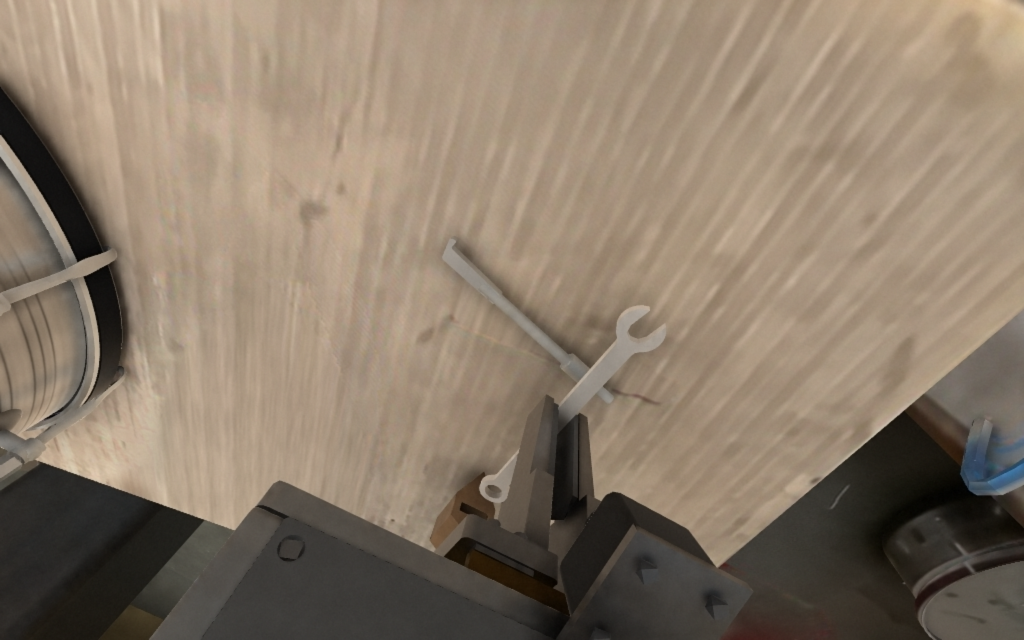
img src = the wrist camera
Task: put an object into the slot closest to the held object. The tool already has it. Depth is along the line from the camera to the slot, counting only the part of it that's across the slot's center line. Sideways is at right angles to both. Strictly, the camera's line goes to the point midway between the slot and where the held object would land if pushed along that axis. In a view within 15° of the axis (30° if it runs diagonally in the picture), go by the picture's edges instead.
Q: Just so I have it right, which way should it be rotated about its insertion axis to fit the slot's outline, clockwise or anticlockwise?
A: Anticlockwise
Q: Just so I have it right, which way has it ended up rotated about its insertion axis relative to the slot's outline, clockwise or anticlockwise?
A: Clockwise
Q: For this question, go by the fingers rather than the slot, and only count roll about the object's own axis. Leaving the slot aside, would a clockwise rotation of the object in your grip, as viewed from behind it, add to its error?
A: Yes
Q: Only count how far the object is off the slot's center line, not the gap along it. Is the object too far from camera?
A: No
